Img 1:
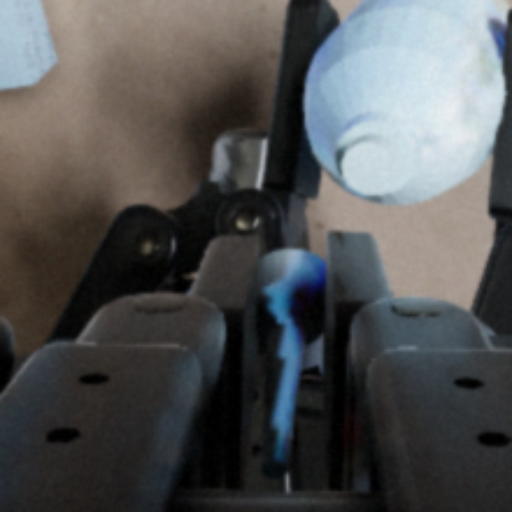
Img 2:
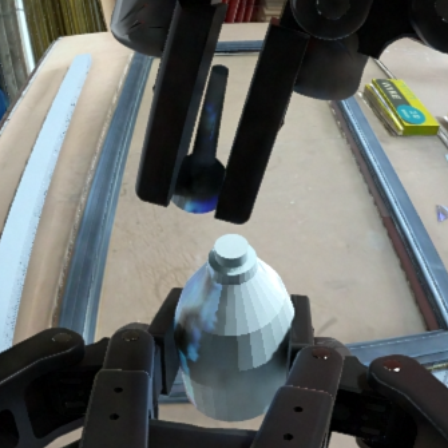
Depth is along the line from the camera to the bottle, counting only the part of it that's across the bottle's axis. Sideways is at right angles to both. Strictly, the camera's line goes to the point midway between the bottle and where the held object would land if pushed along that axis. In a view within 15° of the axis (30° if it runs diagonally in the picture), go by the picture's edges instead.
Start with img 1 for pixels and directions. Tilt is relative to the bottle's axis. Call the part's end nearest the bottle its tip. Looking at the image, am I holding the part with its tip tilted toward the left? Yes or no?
Yes
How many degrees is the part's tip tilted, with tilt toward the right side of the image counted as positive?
-14°
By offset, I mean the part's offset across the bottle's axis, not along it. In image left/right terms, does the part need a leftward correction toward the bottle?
No
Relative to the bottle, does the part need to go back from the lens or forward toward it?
Forward toward the lens, 9.7 mm.
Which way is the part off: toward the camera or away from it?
Away from the camera, 9.7 mm.
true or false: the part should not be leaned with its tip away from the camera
false
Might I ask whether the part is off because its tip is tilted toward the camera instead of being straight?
Yes
